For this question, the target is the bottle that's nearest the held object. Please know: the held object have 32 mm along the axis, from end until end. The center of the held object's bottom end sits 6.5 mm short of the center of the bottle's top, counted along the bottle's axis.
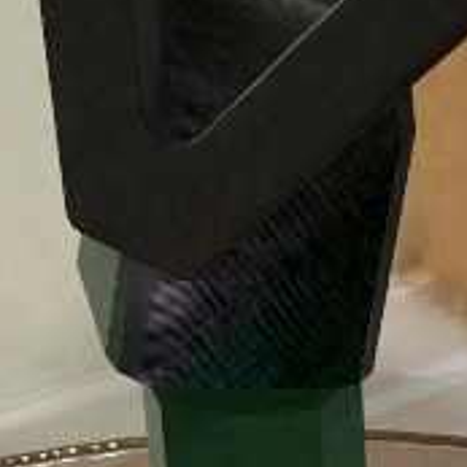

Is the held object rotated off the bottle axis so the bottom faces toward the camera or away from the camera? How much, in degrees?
away, 4 degrees

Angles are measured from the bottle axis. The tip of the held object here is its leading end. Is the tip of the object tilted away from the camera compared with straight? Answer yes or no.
yes

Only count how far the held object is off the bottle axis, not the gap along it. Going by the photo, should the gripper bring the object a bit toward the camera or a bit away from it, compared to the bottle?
A bit toward the camera, 1.4 mm.

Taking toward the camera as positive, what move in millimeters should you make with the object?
1.4 mm

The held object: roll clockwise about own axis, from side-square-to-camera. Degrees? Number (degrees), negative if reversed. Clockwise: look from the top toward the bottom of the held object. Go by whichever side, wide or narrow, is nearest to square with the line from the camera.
-17

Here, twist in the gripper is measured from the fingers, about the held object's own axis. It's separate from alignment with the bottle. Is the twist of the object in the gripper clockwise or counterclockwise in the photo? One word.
counterclockwise

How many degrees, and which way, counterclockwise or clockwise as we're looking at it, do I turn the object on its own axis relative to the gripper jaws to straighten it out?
31 degrees clockwise

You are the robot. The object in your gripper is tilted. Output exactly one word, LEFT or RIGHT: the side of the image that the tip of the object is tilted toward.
LEFT

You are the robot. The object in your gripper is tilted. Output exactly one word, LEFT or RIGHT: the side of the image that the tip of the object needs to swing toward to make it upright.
RIGHT

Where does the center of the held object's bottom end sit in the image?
(222, 309)

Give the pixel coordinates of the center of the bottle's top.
(250, 367)

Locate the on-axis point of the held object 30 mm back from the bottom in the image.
(264, 58)

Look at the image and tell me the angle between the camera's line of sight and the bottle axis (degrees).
61 degrees

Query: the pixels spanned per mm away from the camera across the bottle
4.5

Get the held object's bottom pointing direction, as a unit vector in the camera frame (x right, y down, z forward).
[-0.15, 0.83, 0.54]

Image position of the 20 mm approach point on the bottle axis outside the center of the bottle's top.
(237, 200)

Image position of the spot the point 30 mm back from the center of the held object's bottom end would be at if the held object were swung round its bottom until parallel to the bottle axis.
(201, 48)

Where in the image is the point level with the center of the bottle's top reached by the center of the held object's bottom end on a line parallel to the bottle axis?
(226, 363)

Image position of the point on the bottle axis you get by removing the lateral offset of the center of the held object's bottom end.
(246, 314)
